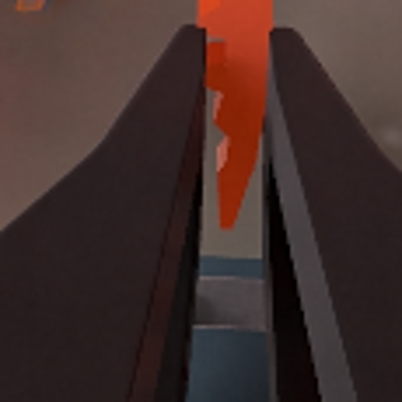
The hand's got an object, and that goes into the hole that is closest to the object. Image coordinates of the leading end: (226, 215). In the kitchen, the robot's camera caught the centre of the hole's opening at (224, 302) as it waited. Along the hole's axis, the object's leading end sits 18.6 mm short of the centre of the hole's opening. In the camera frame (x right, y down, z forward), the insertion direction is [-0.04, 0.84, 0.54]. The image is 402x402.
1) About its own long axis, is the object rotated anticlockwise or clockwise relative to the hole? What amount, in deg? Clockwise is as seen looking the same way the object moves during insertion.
1.7 deg anticlockwise
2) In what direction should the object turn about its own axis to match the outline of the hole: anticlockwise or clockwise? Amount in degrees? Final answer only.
1.7 deg clockwise
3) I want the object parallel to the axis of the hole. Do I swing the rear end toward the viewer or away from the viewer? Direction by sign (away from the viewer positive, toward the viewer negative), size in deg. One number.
-9.1
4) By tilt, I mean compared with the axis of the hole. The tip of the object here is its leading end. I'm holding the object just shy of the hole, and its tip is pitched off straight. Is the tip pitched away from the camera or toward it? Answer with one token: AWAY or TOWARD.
TOWARD
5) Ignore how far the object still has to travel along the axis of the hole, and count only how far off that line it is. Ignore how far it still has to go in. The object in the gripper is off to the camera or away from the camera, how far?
To the camera, 2.0 mm.
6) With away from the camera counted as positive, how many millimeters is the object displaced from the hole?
-2.0 mm
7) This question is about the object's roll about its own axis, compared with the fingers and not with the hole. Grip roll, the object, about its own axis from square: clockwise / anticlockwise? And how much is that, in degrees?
0.6 deg anticlockwise
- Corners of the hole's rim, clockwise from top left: (186, 277), (264, 281), (263, 328), (182, 324)
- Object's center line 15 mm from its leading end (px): (233, 111)
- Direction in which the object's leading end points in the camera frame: [-0.06, 0.91, 0.40]
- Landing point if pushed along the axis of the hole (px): (221, 314)
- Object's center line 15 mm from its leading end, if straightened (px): (231, 123)
